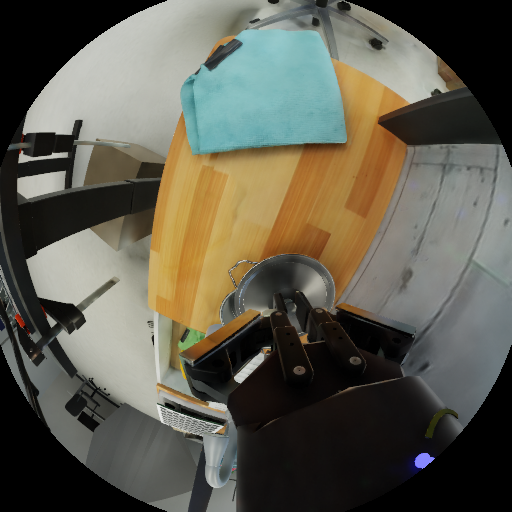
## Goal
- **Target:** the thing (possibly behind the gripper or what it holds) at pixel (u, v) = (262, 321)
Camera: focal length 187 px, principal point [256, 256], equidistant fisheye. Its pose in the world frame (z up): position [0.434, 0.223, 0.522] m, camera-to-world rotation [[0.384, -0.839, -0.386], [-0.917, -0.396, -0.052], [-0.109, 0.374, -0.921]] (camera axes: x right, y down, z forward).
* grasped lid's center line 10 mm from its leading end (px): [288, 307]
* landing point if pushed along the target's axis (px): [286, 297]
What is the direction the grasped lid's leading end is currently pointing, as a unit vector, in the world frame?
[-0.10, 0.10, -0.99]
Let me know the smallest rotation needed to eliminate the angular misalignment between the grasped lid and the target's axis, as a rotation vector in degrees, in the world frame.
[-6, -6, 0]
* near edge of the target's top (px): [262, 283]
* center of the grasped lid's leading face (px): [286, 301]
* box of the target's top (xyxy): [219, 283, 307, 349]
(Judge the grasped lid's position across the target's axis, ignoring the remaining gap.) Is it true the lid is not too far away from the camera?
Yes
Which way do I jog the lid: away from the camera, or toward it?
away
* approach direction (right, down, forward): [0.11, -0.37, 0.92]
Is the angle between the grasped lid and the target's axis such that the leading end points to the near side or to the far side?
far side
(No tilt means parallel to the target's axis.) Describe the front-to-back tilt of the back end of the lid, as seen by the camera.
Leaning toward the camera
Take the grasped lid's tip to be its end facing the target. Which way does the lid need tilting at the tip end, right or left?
Right
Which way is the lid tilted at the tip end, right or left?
Left
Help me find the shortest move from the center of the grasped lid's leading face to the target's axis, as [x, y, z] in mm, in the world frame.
[-40.4, 7.7, 0.0]
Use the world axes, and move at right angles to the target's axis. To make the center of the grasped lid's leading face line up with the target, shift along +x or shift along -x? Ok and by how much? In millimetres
40 mm -x
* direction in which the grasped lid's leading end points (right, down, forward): [-0.02, -0.33, 0.94]
